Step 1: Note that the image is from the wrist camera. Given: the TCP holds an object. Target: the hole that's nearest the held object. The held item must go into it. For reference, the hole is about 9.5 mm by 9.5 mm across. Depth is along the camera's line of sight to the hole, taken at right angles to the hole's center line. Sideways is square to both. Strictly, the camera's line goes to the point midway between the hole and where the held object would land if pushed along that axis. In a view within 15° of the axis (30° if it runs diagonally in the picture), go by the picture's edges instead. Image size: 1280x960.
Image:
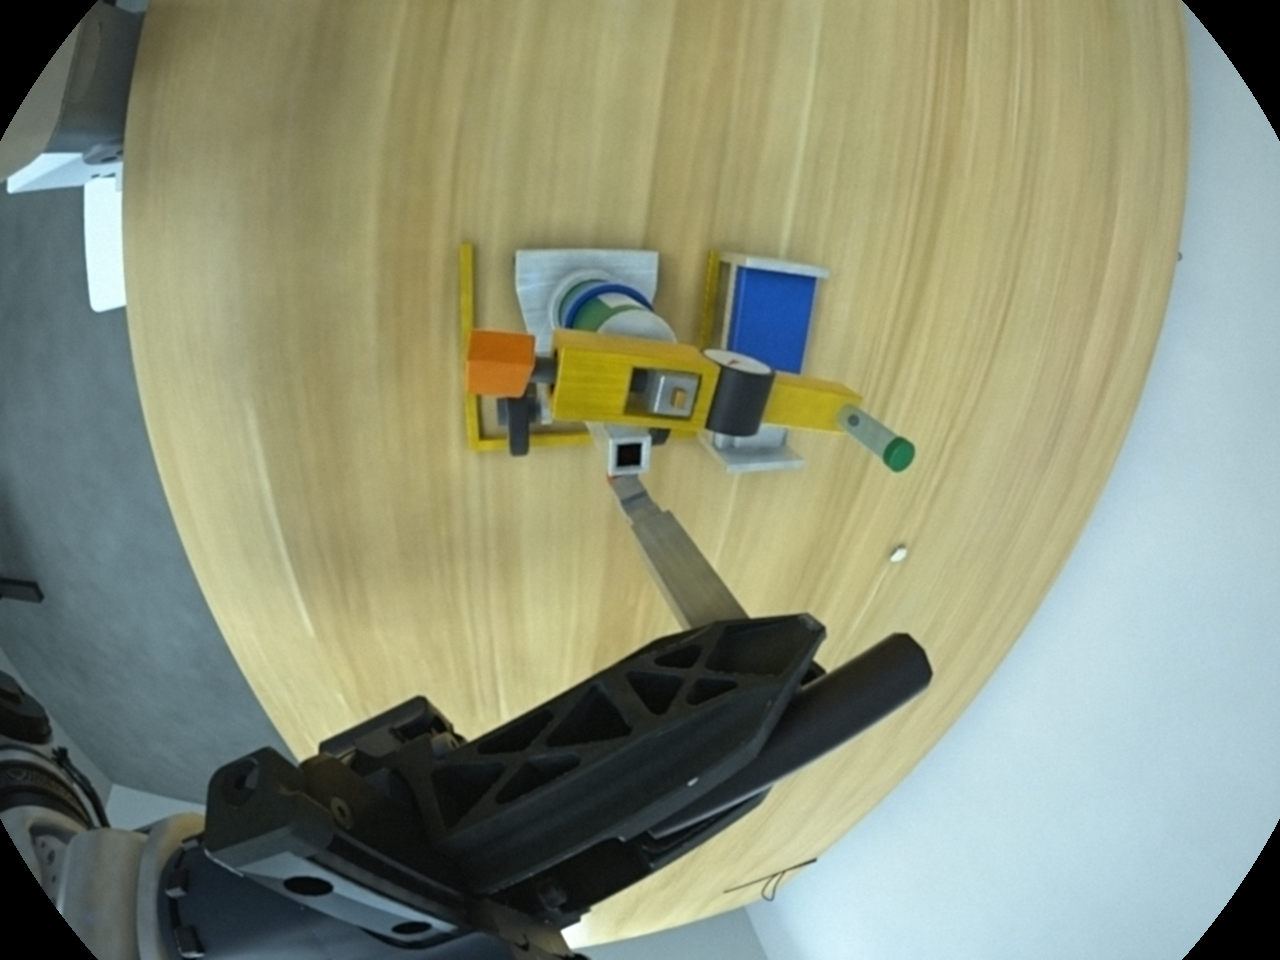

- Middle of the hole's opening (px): (630, 456)
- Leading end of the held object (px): (622, 484)
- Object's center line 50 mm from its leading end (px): (681, 574)
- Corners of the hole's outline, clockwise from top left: (616, 444), (644, 442), (643, 467), (615, 469)
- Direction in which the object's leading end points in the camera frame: [-0.32, -0.45, 0.83]
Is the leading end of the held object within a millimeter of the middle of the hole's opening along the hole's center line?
No
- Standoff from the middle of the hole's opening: 15.6 mm
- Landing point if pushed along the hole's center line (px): (612, 462)
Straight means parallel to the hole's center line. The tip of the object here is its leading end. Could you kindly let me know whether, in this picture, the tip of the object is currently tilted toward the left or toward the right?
The tip is tilted toward the left.
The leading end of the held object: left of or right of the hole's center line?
Left
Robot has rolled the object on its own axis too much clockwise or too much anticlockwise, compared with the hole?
anticlockwise
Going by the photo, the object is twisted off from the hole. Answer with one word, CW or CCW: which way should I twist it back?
CW
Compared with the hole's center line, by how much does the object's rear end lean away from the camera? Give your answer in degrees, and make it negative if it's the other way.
-1
